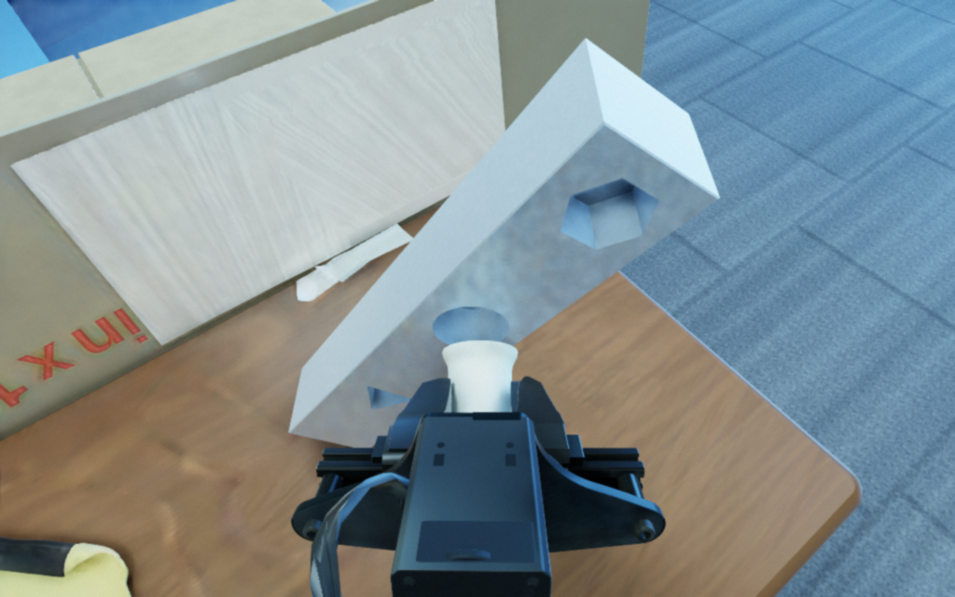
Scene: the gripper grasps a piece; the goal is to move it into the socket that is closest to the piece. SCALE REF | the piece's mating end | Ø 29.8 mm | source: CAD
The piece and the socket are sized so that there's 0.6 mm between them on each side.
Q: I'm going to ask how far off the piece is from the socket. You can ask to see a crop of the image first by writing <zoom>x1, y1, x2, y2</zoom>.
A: <zoom>380, 290, 540, 450</zoom>
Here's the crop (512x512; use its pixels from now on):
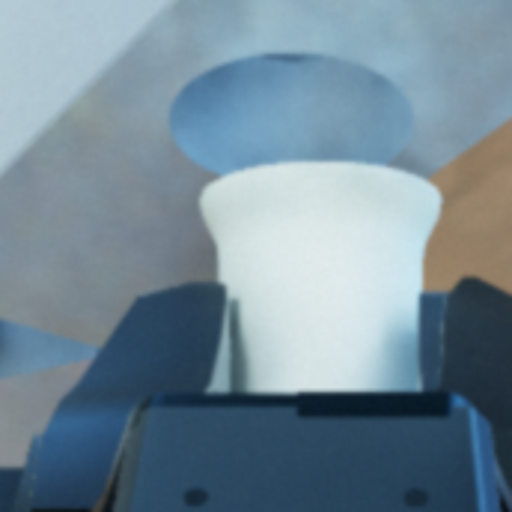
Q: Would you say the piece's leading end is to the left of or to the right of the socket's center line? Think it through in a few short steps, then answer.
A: Leading end at (320, 199), socket at (291, 124)
Gap along the axis ≈ 9.8 mm
Pushed straight in, it lands at (320, 132)
Its miss has a component of 28.9 px right
Scale that way ≈ 7.86 px/mm
Offset = 28.9 / 7.86 = 3.7 mm
Final answer: right
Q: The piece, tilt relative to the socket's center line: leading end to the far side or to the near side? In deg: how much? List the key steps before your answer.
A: If it were straight, the piece would be seen about 59° from end-on
It's seen about 72° from end-on
Its tail end leans 72 - 59 = 13° to the far side, so its leading end points to the near side
Final answer: 13 degrees to the near side
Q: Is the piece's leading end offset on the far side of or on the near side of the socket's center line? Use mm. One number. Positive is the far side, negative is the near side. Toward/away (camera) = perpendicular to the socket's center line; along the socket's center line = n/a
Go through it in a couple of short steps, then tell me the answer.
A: Leading end at (320, 199), socket at (291, 124)
Gap along the axis ≈ 9.8 mm
Pushed straight in, it lands at (320, 132)
Its miss has a component of 8.1 px to the far side
Scale that way ≈ 4.3 px/mm
Offset = 8.1 / 4.3 = 1.9 mm
Final answer: 1.9
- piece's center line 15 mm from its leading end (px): (320, 318)
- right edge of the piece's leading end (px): (440, 199)
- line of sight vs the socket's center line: 57 degrees
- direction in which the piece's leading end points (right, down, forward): [0.00, -0.92, 0.39]
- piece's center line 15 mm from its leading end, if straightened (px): (321, 308)
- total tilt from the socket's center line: 13 degrees
